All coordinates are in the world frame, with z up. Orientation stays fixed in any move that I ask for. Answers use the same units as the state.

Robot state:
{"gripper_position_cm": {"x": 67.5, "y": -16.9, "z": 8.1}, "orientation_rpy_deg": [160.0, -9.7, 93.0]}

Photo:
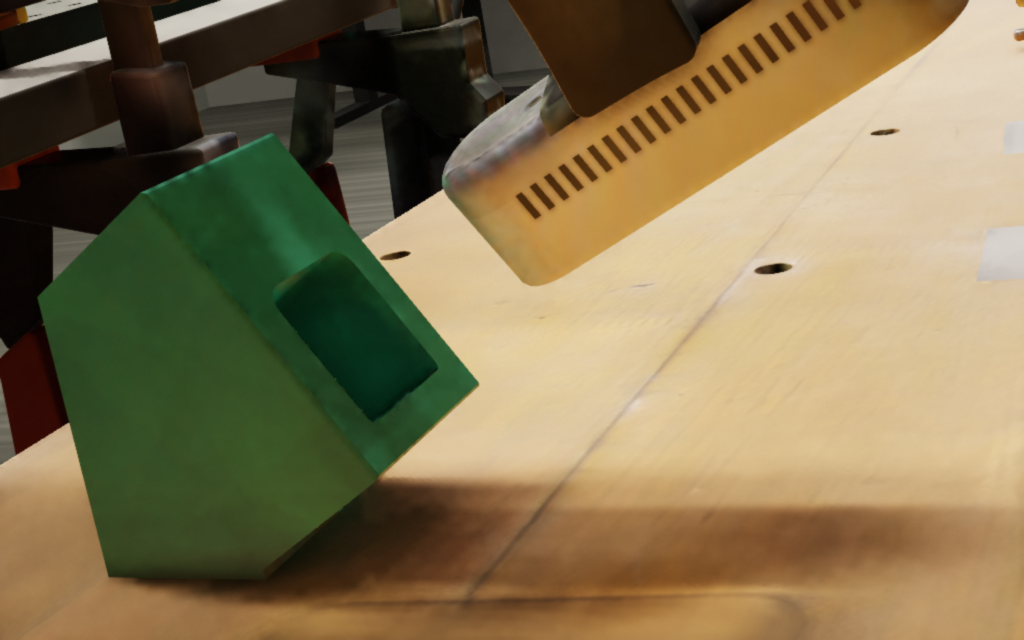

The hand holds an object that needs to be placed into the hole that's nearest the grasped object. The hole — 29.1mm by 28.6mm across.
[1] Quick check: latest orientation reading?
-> [160.0, -9.7, 93.0]
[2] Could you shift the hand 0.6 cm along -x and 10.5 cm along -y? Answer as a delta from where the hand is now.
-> {"x": -0.6, "y": -10.5, "z": 0.0}
